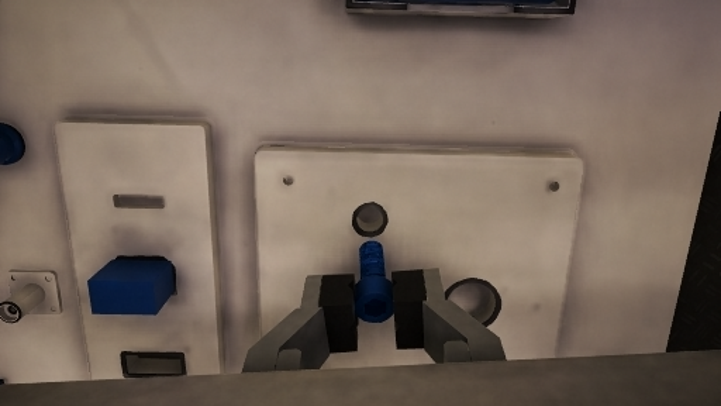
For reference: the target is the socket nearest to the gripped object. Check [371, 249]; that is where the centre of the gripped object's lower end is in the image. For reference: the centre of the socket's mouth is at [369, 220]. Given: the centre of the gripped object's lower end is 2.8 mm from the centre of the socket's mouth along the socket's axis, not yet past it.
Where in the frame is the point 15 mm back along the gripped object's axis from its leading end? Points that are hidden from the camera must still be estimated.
[373, 279]
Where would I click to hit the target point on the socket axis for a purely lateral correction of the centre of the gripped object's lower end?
[370, 222]
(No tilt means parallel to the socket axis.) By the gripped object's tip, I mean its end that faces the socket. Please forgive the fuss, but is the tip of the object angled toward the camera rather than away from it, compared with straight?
Yes
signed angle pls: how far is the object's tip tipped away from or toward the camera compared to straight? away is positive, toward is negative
-17°
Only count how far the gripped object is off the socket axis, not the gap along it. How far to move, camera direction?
9.8 mm toward the camera.
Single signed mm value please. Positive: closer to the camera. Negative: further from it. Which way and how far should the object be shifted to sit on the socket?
9.8
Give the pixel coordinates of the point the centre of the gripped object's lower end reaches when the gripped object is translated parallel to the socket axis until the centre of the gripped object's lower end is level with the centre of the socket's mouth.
[371, 246]
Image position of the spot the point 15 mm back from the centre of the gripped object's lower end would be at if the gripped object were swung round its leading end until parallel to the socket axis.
[372, 267]
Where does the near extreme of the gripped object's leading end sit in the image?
[370, 240]
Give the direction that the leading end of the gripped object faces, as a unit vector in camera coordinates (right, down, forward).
[-0.02, -0.55, 0.83]
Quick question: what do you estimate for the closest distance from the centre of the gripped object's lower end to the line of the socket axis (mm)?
9.8
